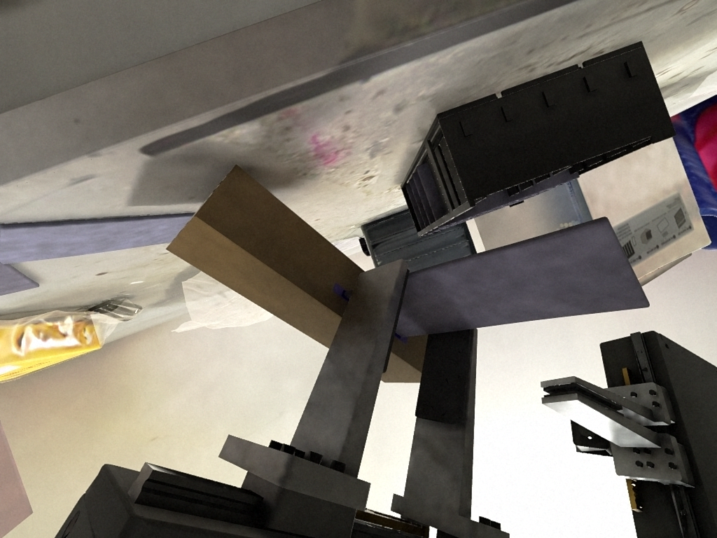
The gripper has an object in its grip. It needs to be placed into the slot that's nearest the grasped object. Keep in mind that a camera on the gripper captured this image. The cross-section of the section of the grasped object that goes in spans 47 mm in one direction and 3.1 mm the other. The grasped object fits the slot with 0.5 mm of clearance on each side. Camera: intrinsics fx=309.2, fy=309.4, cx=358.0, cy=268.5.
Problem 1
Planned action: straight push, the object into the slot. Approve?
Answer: Yes. It's lined up and straight, so guide it straight in.
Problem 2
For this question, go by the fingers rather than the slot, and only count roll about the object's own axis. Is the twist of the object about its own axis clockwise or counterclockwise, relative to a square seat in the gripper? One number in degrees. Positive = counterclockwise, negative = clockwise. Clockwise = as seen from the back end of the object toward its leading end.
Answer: 1
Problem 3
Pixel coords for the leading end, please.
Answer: (374, 315)
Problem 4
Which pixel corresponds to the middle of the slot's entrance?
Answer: (373, 316)
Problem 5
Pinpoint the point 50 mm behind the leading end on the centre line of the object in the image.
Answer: (458, 299)
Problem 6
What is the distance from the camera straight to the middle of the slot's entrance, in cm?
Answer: 16.9 cm
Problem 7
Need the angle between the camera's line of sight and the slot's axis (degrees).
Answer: 47 degrees
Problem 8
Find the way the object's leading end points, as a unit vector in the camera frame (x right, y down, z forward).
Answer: [-0.68, 0.24, 0.70]
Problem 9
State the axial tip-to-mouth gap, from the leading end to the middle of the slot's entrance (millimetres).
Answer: 1 mm
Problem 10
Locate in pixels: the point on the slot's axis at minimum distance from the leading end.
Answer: (374, 315)
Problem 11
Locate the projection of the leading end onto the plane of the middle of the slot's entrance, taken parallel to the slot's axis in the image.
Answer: (373, 316)
